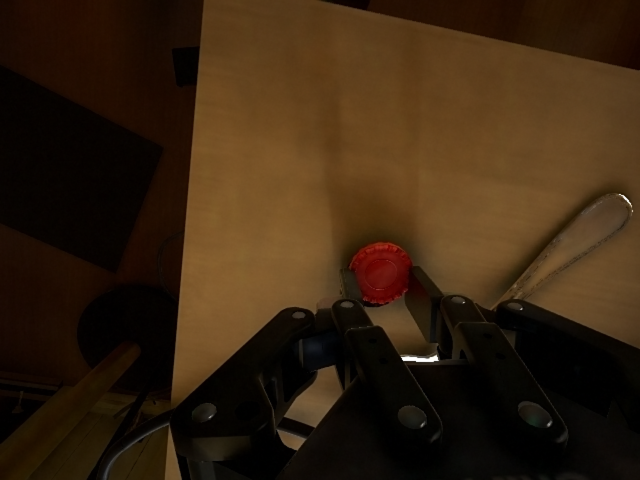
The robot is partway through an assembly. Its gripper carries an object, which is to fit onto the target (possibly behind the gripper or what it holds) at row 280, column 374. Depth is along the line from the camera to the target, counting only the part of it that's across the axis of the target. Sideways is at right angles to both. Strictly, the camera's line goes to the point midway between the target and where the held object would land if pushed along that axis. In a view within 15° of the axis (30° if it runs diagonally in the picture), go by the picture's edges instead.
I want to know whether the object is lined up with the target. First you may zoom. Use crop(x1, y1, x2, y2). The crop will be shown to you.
crop(300, 220, 450, 370)
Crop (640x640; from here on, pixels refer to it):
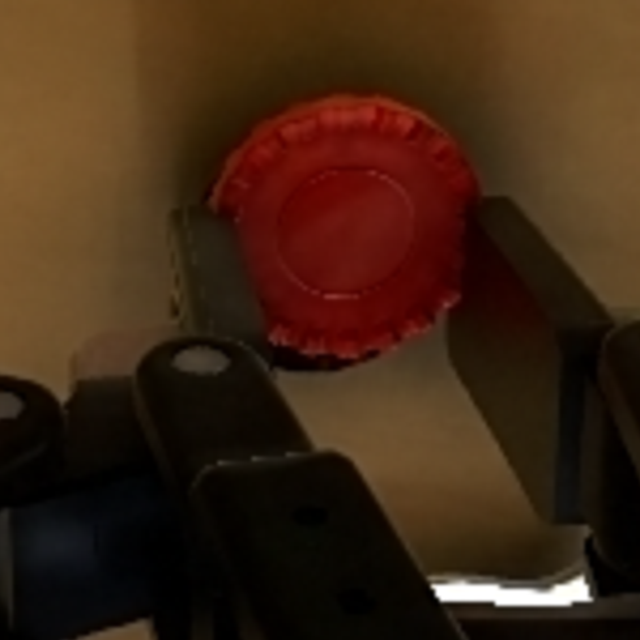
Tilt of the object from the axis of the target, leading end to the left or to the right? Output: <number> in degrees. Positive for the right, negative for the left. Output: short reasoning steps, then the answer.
Leading end at (339, 218)
10 mm back along its center line: (358, 254)
If it were straight, that would be at (356, 250)
The difference has a component of 0.1 px to the right
At about 8.99 px/mm, that's 0.1 / 8.99 = 0.0 mm
Its rear end leans asin(0.0 / 10) = 0° that way
Final answer: 0
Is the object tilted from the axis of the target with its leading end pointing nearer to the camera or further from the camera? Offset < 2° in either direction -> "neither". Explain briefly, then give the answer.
Leading end at (339, 218)
10 mm back along its center line: (358, 254)
If it were straight, that would be at (356, 250)
The difference has a component of 5.4 px further from the camera
At about 8.26 px/mm, that's 5.4 / 8.26 = 0.7 mm
Its rear end leans asin(0.7 / 10) = 4° that way, so its leading end points nearer to the camera
Final answer: Nearer
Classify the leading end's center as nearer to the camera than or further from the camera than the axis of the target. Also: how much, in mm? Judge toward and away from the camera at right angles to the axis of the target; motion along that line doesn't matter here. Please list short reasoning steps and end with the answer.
Leading end at (339, 218), target at (317, 257)
Gap along the axis ≈ 3.1 mm
Pushed straight on, it lands at (335, 209)
Its miss has a component of 35.7 px nearer to the camera
Scale that way ≈ 7.66 px/mm
Offset = 35.7 / 7.66 = 4.7 mm
Final answer: 4.7 mm nearer
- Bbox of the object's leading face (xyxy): [206, 91, 471, 338]
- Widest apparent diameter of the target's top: 263 px
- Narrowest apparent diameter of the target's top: 241 px
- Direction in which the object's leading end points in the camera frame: [-0.04, -0.32, 0.95]
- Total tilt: 4°
